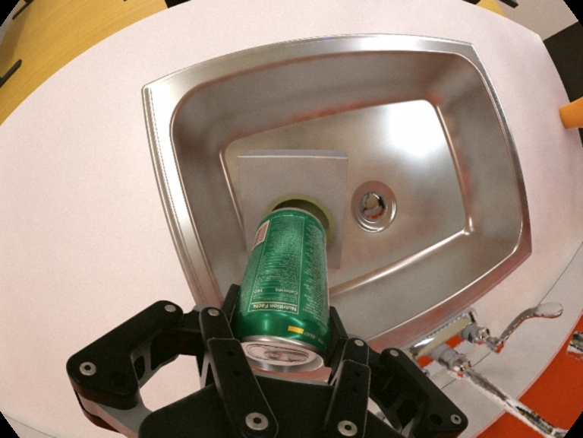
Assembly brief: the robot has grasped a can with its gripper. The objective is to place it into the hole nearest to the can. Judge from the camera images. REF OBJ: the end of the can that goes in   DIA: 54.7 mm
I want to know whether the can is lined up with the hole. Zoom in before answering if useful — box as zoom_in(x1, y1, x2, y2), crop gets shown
zoom_in(100, 90, 440, 430)
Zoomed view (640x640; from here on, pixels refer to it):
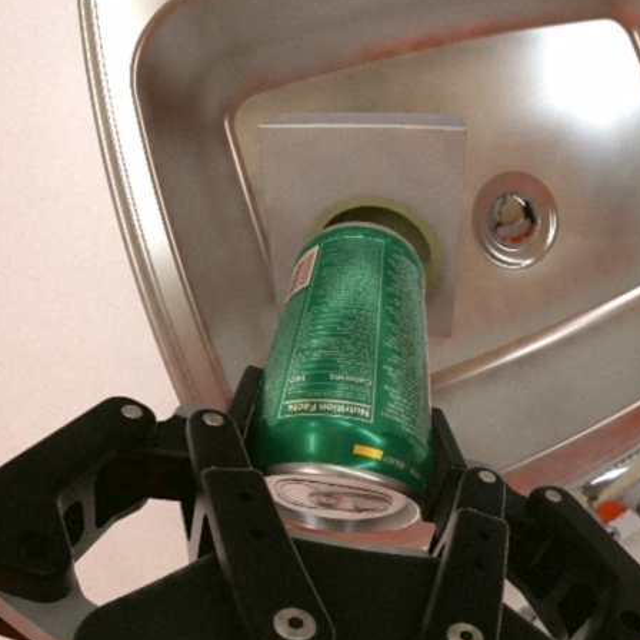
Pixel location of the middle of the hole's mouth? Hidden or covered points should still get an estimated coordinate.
(372, 262)
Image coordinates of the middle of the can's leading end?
(360, 271)
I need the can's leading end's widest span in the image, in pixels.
122
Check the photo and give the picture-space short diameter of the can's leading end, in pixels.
93
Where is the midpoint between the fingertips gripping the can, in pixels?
(338, 407)
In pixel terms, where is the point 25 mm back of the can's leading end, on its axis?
(354, 313)
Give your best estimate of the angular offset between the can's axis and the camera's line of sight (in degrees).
41
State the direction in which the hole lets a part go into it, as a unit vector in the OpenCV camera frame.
[0.17, -0.41, 0.89]
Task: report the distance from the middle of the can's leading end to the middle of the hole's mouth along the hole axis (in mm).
33.5
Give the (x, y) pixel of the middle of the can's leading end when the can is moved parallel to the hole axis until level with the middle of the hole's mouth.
(372, 239)
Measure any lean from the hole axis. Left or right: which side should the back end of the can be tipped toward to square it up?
Left
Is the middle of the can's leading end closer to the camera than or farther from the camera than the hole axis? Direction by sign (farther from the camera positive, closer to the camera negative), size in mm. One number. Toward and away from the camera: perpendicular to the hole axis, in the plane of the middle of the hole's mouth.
-12.2
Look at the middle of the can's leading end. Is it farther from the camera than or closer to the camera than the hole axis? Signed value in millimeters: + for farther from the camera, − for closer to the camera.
-12.2
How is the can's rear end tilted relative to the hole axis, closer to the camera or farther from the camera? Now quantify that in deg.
10° farther
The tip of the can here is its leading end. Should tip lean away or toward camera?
away
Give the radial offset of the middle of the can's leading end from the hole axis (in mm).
12.8
